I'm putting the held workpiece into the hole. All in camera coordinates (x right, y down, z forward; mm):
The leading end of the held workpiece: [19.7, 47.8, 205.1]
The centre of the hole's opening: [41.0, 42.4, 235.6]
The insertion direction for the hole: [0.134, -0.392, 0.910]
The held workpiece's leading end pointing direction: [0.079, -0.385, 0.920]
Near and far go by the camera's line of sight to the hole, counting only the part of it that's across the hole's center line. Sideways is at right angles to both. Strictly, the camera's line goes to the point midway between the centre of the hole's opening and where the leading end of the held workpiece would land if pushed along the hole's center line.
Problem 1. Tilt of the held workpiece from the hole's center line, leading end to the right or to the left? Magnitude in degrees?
left, 3°
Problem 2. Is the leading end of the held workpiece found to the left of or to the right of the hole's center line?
left
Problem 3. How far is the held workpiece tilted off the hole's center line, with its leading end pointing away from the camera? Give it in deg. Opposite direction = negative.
0
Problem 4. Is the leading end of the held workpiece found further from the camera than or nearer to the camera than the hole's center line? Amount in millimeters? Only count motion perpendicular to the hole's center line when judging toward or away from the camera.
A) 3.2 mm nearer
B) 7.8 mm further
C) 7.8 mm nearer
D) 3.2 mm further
C
